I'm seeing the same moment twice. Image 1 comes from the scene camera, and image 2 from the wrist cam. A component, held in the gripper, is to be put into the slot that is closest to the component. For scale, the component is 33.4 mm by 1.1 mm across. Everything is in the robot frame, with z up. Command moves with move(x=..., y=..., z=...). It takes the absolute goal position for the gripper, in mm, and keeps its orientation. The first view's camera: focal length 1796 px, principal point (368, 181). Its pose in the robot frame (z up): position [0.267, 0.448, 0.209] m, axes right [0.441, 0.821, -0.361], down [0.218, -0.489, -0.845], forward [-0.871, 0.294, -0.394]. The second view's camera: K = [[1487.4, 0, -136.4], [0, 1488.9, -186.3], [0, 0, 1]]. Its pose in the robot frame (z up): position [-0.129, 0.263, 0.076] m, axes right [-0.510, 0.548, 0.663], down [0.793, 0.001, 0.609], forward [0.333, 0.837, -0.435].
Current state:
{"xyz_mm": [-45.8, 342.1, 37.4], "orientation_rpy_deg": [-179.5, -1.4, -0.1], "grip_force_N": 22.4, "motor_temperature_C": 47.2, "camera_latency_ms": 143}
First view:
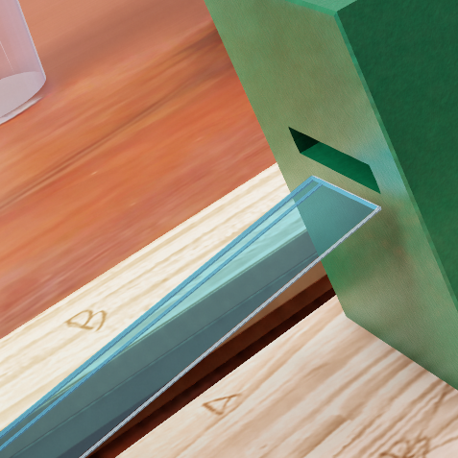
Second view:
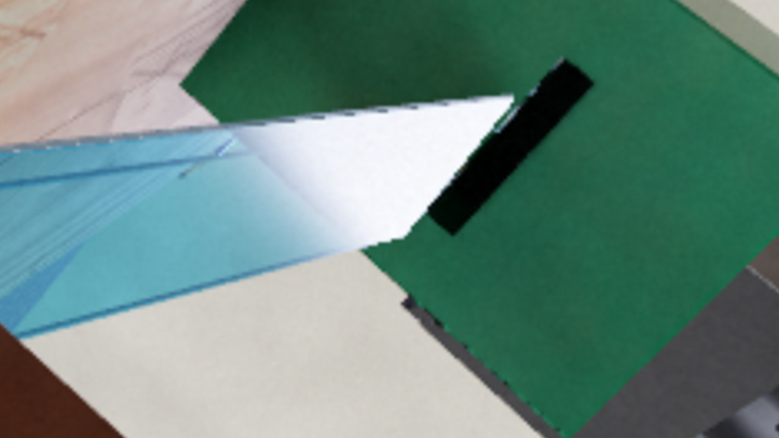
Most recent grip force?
22.4 N
